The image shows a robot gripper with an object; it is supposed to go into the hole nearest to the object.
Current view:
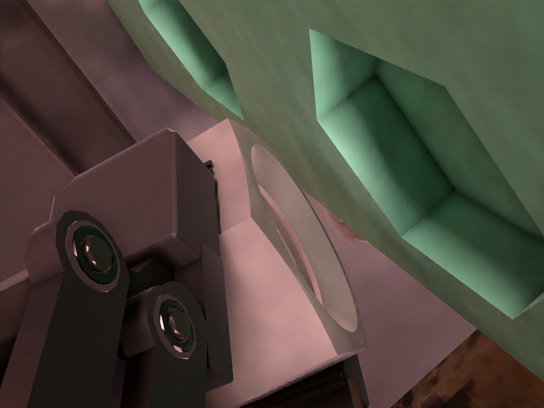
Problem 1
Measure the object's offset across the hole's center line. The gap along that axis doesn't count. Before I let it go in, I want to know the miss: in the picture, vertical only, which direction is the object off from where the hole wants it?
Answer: Up
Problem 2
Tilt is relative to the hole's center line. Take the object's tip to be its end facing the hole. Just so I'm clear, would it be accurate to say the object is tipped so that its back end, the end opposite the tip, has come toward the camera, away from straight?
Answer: No
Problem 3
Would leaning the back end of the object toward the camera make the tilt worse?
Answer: No
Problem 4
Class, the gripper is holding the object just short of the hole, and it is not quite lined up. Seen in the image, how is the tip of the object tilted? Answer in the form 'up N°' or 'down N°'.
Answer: down 12°
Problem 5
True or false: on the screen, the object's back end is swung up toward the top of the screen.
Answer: True
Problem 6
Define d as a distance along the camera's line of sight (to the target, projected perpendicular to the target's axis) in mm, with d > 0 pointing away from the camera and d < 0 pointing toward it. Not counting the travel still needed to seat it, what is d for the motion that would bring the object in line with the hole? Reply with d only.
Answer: -12.9
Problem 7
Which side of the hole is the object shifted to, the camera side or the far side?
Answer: The far side, 12.9 mm.
